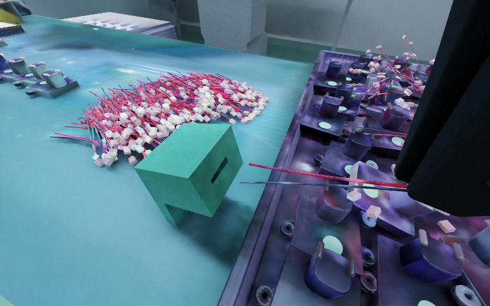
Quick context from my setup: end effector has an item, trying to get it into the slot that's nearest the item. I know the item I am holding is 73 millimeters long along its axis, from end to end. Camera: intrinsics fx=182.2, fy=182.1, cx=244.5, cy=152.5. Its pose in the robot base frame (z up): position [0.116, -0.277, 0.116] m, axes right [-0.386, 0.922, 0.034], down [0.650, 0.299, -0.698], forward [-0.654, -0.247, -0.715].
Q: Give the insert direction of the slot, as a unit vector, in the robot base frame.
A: [0.00, -0.96, -0.29]
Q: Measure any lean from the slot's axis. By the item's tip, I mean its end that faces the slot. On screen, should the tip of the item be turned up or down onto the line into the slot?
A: up
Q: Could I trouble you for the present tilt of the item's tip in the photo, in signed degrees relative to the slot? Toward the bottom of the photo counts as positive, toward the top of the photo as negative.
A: +2.2°
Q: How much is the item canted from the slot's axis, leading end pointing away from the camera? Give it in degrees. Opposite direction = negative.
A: 2.1
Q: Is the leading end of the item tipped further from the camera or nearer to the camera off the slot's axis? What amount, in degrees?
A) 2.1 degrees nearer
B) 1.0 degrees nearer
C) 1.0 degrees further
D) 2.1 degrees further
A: D
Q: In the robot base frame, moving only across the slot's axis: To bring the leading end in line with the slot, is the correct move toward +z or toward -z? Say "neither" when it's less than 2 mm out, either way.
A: +z
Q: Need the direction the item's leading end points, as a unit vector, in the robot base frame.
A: [0.01, -0.94, -0.34]
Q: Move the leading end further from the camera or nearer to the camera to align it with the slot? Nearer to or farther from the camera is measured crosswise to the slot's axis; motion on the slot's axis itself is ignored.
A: nearer
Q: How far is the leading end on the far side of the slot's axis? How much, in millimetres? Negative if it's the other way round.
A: 6.9
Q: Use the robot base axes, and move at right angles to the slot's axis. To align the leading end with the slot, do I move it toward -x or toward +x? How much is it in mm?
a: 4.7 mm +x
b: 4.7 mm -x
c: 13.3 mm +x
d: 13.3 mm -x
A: a
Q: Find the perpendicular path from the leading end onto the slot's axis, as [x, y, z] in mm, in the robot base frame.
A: [4.7, -1.4, 4.9]
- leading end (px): (244, 172)
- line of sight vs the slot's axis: 56.7 degrees
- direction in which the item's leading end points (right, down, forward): [-0.88, -0.04, 0.47]
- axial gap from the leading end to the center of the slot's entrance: 9.1 mm
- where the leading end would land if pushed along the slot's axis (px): (227, 170)
